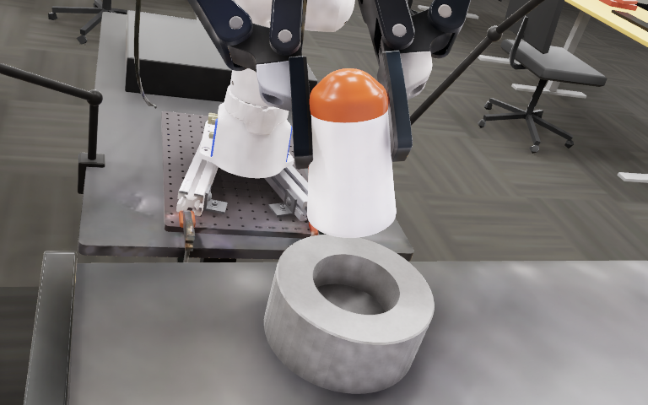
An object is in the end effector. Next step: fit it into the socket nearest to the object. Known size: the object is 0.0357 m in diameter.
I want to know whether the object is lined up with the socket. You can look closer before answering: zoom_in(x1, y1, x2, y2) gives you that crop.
zoom_in(150, 10, 530, 390)
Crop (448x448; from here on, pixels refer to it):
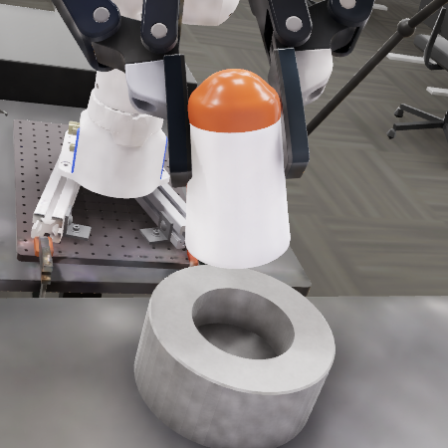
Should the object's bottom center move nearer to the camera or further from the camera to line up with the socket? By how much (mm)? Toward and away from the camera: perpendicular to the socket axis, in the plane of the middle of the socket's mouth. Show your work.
Bottom at (237, 243), socket at (243, 321)
Gap along the axis ≈ 22.3 mm
Pushed straight in, it lands at (221, 293)
Its miss has a component of 19.6 px further from the camera
Scale that way ≈ 1.72 px/mm
Offset = 19.6 / 1.72 = 11.4 mm
Final answer: nearer, 11.4 mm
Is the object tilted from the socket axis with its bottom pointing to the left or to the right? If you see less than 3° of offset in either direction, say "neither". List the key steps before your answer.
Bottom at (237, 243)
50 mm back along its center line: (233, 103)
If it were straight, that would be at (278, 112)
The difference has a component of 45.8 px to the left
At about 3.24 px/mm, that's 45.8 / 3.24 = 14.1 mm
Its top leans asin(14.1 / 50) = 16° that way, so its bottom points to the right
Final answer: right
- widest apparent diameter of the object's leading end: 103 px
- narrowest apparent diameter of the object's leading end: 51 px
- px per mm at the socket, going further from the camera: 1.8
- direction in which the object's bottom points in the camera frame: [0.04, 0.88, 0.47]
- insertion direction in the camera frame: [-0.23, 0.82, 0.52]
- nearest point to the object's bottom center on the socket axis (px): (260, 270)
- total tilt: 16°
